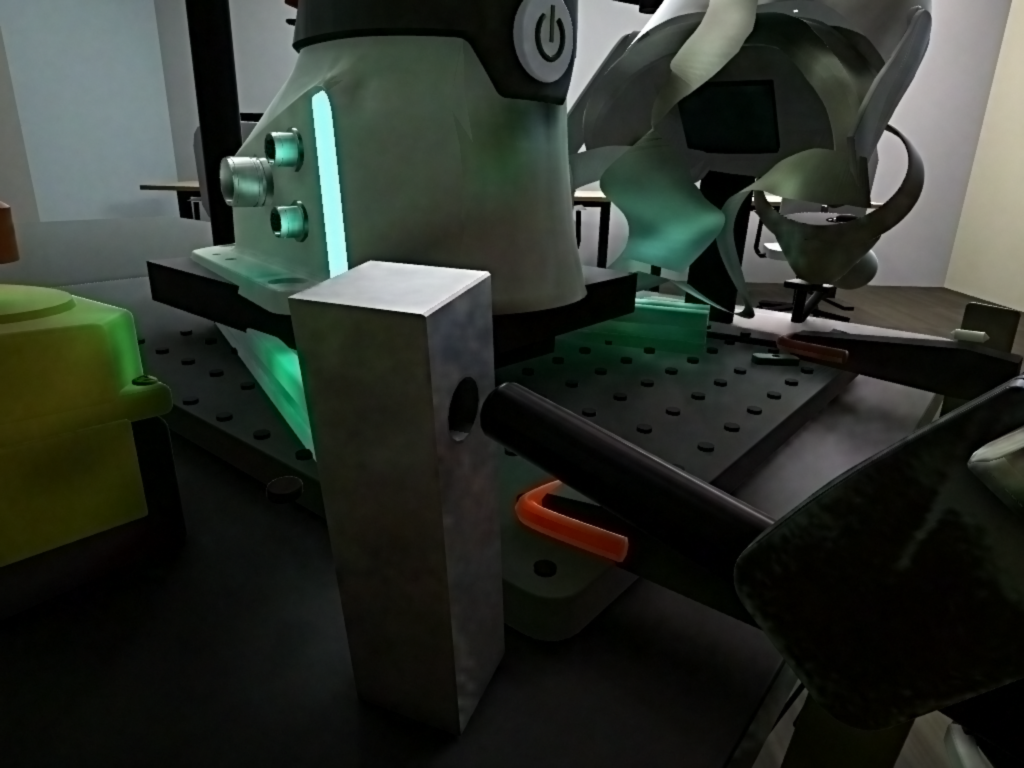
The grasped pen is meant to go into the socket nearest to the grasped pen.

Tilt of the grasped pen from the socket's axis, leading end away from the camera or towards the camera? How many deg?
15 deg away
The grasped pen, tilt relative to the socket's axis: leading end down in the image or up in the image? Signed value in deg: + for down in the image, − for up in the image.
-16
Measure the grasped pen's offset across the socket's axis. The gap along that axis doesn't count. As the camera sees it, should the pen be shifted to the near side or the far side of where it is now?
the near side
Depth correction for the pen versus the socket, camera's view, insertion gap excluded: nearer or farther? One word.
nearer
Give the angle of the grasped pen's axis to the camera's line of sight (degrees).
55
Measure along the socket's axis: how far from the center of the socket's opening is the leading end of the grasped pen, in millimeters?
5 mm
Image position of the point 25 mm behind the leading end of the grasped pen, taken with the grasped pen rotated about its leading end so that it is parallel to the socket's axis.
(636, 431)
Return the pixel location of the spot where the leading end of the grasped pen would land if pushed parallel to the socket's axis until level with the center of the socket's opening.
(470, 402)
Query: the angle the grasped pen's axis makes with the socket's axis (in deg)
22
